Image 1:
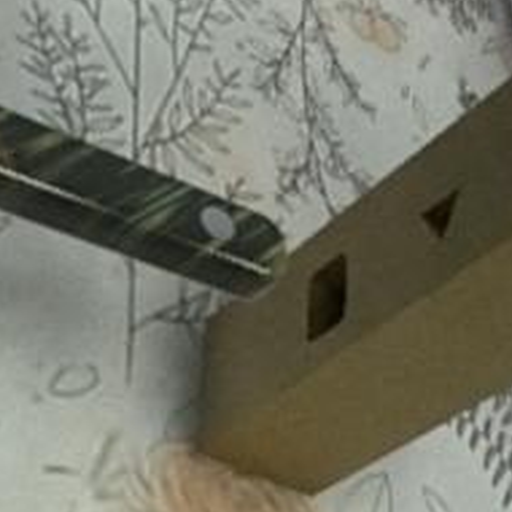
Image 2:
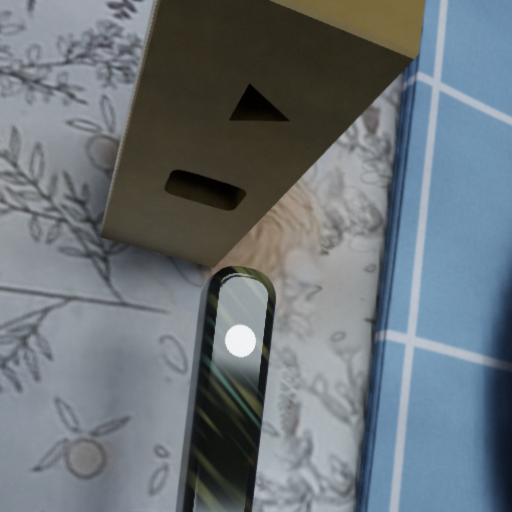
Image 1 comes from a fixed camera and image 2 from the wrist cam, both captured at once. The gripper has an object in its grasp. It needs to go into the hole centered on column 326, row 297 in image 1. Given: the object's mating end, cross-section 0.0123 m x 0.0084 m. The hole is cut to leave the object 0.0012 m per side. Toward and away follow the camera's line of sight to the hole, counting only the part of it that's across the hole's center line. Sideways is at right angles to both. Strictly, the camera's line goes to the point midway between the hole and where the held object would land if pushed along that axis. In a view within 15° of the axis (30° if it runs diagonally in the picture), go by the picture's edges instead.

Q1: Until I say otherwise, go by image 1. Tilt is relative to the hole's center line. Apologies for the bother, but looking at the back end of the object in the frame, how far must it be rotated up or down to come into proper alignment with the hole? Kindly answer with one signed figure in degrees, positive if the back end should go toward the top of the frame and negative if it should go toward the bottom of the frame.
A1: +6°

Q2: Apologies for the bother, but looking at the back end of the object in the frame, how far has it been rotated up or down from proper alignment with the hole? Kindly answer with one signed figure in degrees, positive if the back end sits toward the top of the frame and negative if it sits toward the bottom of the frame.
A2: -6°

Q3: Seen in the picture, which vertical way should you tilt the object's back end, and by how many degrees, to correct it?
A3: Up, 6°

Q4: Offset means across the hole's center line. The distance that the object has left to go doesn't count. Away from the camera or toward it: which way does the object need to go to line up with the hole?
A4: away
